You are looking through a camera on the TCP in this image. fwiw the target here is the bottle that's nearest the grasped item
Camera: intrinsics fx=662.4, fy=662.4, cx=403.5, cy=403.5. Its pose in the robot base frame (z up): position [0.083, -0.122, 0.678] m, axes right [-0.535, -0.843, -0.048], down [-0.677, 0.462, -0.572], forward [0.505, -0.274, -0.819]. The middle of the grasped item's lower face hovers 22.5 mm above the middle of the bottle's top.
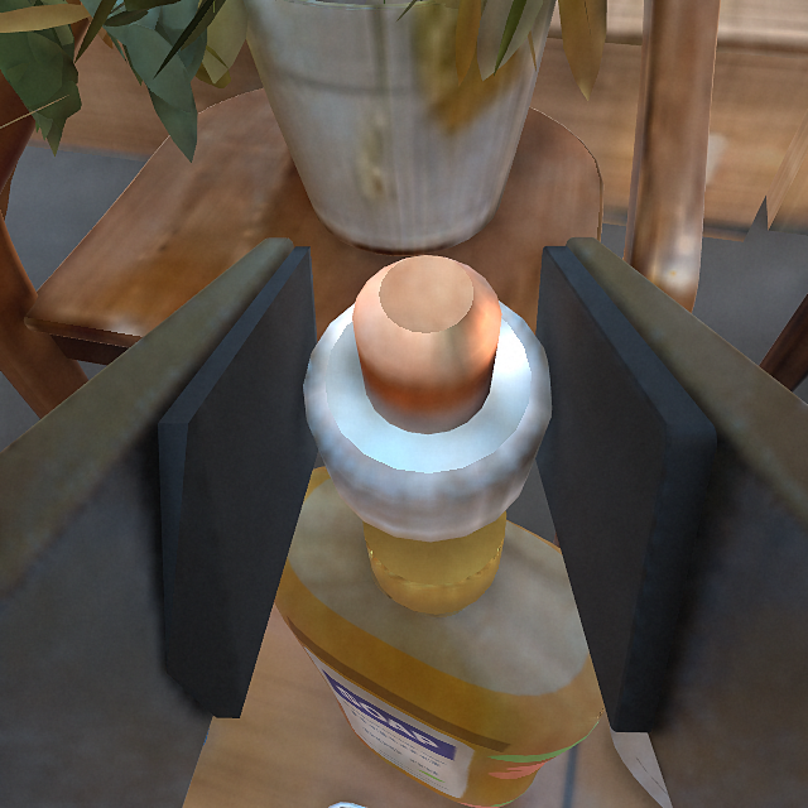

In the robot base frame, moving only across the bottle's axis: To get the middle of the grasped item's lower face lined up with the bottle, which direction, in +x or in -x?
-x
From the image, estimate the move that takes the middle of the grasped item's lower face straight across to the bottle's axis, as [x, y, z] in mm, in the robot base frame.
[-1.7, 0.5, 0.0]
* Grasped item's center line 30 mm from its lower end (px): (426, 326)
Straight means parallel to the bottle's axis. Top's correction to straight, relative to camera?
9° away from the camera.
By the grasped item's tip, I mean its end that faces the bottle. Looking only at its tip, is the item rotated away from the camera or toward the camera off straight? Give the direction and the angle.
Away from the camera, 9°
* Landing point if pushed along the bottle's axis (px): (430, 505)
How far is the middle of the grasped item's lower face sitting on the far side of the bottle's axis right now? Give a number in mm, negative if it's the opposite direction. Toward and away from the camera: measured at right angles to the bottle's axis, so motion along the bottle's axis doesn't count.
2
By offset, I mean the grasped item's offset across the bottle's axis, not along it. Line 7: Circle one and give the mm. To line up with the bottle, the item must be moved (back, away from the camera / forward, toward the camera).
Forward, toward the camera, 2 mm
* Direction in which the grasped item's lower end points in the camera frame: [0.04, 0.44, 0.90]
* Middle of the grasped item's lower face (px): (428, 437)
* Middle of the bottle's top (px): (433, 514)
